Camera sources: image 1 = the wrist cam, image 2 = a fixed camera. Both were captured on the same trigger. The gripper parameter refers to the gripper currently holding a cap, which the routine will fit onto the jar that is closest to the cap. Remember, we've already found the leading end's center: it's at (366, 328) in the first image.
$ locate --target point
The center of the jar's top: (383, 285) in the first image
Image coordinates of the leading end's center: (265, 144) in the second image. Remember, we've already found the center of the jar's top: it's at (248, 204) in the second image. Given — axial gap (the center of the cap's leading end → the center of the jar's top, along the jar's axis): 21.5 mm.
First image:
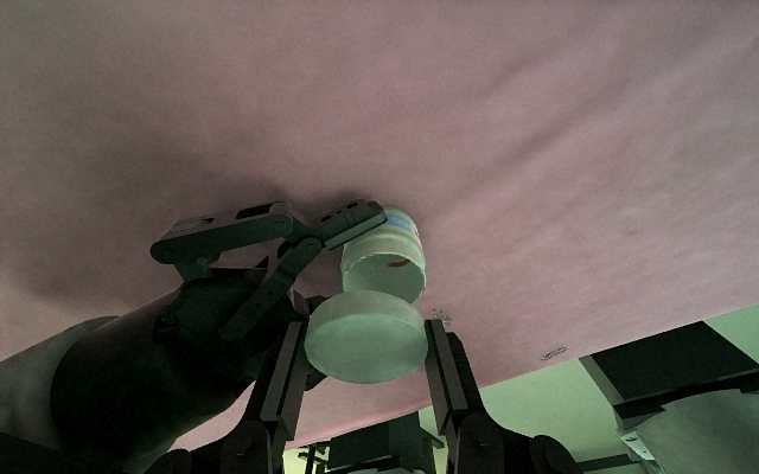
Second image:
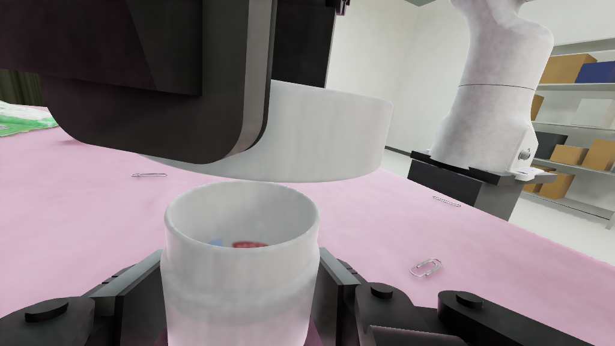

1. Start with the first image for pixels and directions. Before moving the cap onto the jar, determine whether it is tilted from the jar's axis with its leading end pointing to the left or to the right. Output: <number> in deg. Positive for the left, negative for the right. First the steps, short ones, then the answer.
Leading end at (366, 328)
10 mm back along its center line: (366, 347)
If it were straight, that would be at (365, 347)
The difference has a component of 0.2 px to the right
At about 2.22 px/mm, that's 0.2 / 2.22 = 0.1 mm
Its back end leans asin(0.1 / 10) = 1° that way, so its leading end points to the left
=> 1
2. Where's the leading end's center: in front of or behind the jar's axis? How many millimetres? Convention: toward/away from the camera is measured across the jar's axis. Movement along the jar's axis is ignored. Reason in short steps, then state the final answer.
The first image: leading end at (366, 328), jar at (383, 285)
The second image: leading end at (265, 144), jar at (248, 204)
Let g be the gap along the axis, d the offset away from the first image's camera, and s the offset to the right in the first image
s ≈ -8.5 mm
In the first image it looks 20.1 mm out along the axis: 0.7 g + 0.71 d + 0.03 s = 20.1
In the second image it looks 14.6 mm out along the axis: 0.9 g - 0.17 d + 0.41 s = 14.6
Solving: g = 21.5 mm, d = 7.5 mm
=> 7.5 mm behind
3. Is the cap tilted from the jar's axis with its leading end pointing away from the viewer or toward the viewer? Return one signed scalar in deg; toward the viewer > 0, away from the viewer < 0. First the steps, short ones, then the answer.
If it were straight, the cap would be seen about 54° from end-on
It's seen about 54° from end-on
Its back end leans 54 - 54 = 0°
=> 0
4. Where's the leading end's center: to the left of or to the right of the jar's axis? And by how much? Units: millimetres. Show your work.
Leading end at (366, 328), jar at (383, 285)
Gap along the axis ≈ 21.5 mm
Pushed straight on, it lands at (367, 294)
Its miss has a component of 15.5 px to the left
Scale that way ≈ 1.82 px/mm
Offset = 15.5 / 1.82 = 8.5 mm
=> 8.5 mm left
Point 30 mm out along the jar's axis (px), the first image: (385, 334)
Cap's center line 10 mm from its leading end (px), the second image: (269, 102)
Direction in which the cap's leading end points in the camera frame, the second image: [-0.14, 0.95, 0.28]
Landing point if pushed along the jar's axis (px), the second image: (260, 222)
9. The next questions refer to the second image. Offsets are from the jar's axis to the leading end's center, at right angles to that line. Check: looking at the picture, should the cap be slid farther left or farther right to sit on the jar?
Farther left
